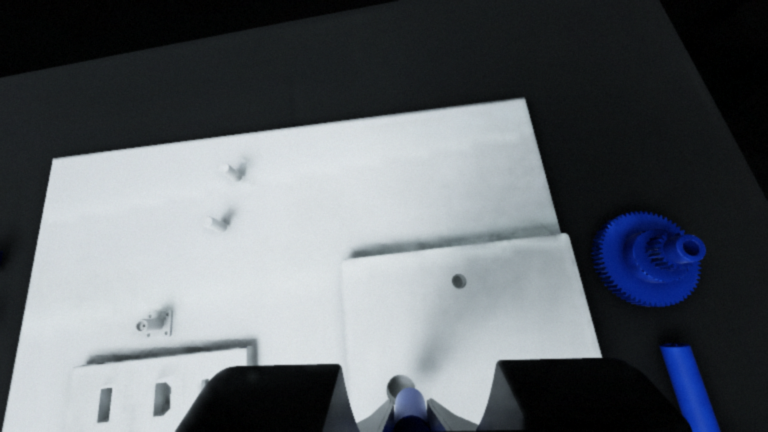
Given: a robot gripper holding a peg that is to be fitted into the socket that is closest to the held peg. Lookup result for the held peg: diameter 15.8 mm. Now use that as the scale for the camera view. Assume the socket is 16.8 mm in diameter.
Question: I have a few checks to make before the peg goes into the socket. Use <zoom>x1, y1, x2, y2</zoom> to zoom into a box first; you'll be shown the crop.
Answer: <zoom>370, 322, 480, 432</zoom>
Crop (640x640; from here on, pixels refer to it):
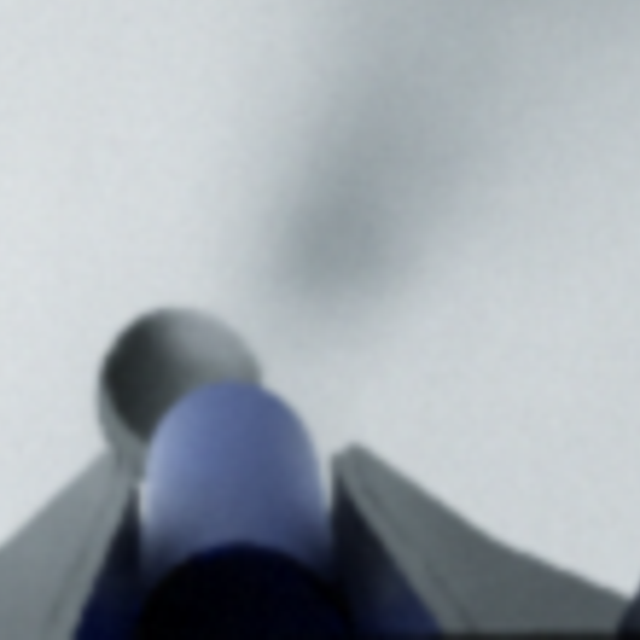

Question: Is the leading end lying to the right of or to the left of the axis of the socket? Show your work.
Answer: Leading end at (234, 475), socket at (181, 398)
Gap along the axis ≈ 18.2 mm
Pushed straight in, it lands at (230, 420)
Its miss has a component of 48.6 px to the right
Scale that way ≈ 9.88 px/mm
Offset = 48.6 / 9.88 = 4.9 mm
=> Right

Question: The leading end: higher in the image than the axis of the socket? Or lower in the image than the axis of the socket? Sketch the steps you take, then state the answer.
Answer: Leading end at (234, 475), socket at (181, 398)
Gap along the axis ≈ 18.2 mm
Pushed straight in, it lands at (230, 420)
Its miss has a component of 21.2 px toward the bottom of the picture
Scale that way ≈ 10.96 px/mm
Offset = 21.2 / 10.96 = 1.9 mm
=> Lower

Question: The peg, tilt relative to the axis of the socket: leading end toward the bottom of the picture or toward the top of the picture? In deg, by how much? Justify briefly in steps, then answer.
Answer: Leading end at (234, 475)
30 mm back along its center line: (240, 584)
If it were straight, that would be at (242, 595)
The difference has a component of 10.8 px toward the top of the picture
At about 14.93 px/mm, that's 10.8 / 14.93 = 0.7 mm
Its back end leans asin(0.7 / 30) = 1° that way, so its leading end points toward the bottom of the picture
=> Down, 1 degree

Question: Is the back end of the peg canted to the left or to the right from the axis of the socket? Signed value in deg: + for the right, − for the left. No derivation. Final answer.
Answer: 0
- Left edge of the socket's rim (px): (96, 397)
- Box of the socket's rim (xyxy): [98, 308, 263, 491]
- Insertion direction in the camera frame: [0.06, 0.26, 0.96]
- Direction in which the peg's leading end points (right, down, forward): [0.06, 0.29, 0.96]
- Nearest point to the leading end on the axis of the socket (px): (180, 451)
